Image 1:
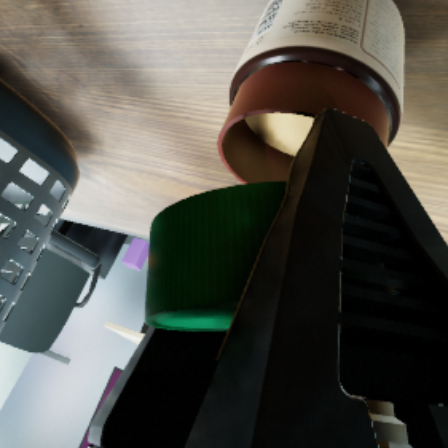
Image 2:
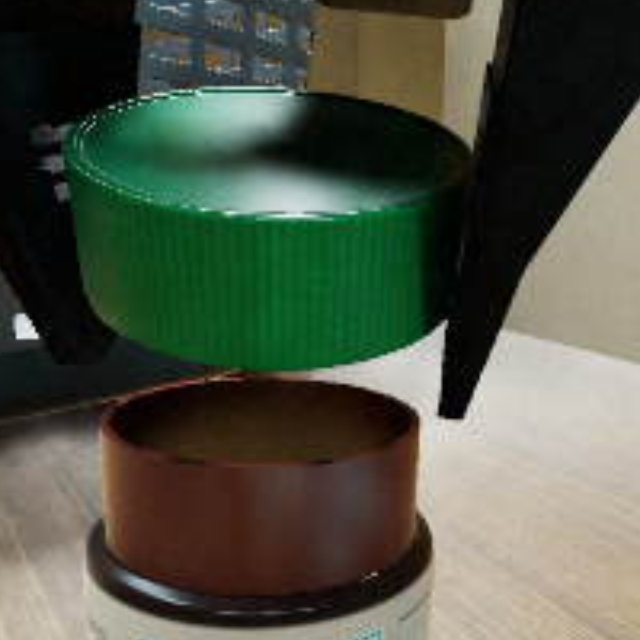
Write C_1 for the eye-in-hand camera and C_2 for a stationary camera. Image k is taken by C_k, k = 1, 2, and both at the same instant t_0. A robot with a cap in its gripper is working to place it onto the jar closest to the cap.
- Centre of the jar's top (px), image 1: [296, 166]
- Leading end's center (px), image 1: [264, 228]

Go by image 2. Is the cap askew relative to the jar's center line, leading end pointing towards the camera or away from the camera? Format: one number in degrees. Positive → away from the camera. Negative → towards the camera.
20.8

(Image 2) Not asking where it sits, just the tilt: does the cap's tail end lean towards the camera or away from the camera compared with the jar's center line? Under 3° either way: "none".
Towards
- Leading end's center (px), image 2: [277, 270]
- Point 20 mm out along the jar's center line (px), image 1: [283, 218]
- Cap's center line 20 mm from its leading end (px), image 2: [276, 162]
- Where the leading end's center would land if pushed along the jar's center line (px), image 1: [284, 158]

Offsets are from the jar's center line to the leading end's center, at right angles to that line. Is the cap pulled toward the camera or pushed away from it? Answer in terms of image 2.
pushed

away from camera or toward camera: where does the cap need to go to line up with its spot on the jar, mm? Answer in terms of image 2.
toward camera, 5 mm
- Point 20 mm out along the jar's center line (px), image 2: [265, 307]
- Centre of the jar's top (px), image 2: [265, 413]
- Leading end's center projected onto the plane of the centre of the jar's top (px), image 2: [276, 406]

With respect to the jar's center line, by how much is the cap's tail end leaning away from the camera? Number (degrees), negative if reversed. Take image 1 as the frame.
4.2

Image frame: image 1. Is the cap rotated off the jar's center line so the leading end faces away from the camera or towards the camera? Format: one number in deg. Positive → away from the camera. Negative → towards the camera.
-4.2

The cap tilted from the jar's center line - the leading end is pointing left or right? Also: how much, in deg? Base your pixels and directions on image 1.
Left, 20.4°

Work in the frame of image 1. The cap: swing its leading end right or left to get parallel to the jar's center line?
Right
